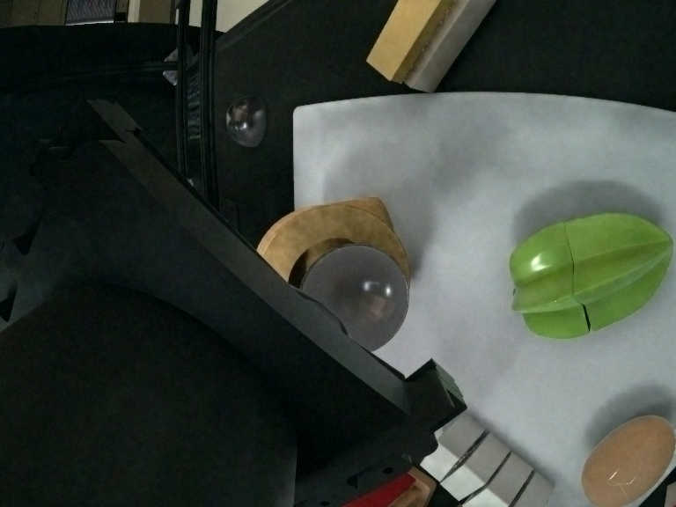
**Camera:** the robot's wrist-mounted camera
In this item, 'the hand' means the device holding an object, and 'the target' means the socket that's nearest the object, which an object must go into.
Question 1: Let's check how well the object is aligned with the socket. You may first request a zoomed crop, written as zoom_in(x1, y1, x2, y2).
zoom_in(240, 210, 410, 380)
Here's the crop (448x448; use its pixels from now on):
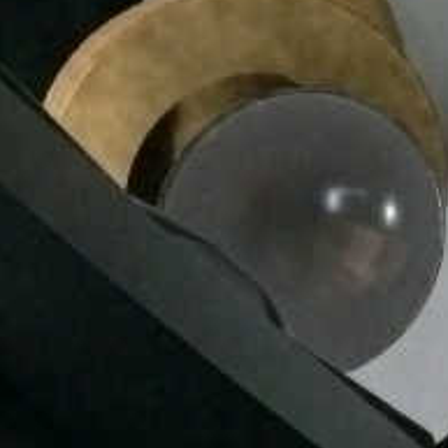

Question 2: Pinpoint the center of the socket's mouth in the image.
[258, 204]

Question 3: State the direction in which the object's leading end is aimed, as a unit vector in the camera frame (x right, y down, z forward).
[-0.23, -0.06, 0.97]

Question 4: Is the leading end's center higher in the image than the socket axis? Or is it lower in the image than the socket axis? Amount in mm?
2.0 mm lower

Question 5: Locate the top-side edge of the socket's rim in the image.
[258, 69]

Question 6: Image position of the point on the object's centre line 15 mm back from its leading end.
[289, 228]

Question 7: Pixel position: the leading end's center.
[269, 214]

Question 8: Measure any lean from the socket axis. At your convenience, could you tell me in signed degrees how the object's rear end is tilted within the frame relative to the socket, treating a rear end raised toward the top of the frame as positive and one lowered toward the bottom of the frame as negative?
+3°

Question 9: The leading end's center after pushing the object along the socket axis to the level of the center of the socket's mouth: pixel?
[268, 213]

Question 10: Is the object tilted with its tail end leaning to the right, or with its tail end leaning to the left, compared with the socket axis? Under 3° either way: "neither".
left
